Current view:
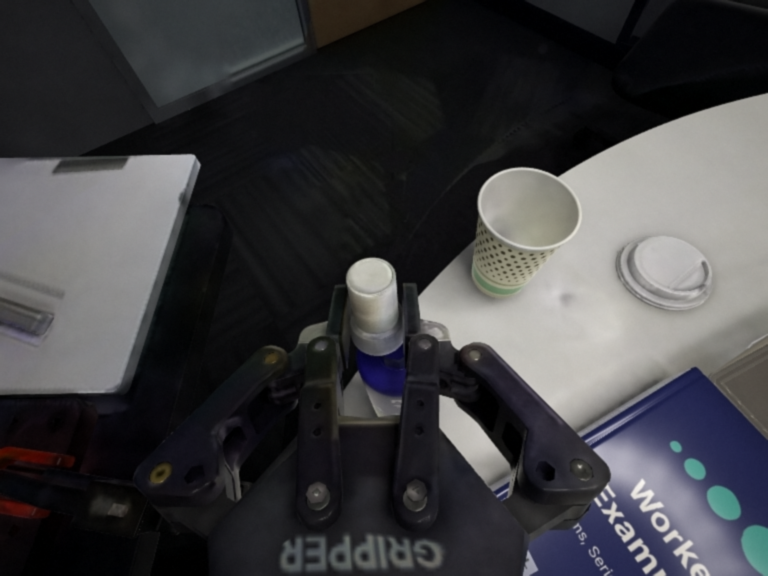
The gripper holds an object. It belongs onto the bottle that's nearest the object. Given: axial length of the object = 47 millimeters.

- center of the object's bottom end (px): (378, 331)
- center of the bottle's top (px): (395, 343)
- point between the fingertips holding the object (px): (376, 298)
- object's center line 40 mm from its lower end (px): (372, 285)
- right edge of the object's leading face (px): (405, 328)
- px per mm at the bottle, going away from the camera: 1.6
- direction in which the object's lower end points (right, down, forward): [0.06, 0.60, 0.80]
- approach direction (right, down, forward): [0.05, 0.48, 0.87]
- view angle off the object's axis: 31 degrees
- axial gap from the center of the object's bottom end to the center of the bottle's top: 21.6 mm
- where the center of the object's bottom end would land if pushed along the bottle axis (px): (380, 345)
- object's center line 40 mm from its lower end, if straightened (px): (372, 296)
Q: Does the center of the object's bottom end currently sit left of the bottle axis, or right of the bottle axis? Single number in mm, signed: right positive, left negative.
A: -8.5
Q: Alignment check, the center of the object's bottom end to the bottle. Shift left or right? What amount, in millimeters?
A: right, 8.5 mm
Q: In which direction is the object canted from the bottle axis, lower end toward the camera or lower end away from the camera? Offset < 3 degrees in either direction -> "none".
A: toward
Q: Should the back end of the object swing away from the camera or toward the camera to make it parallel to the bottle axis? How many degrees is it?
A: toward, 8 degrees
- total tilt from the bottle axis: 8 degrees
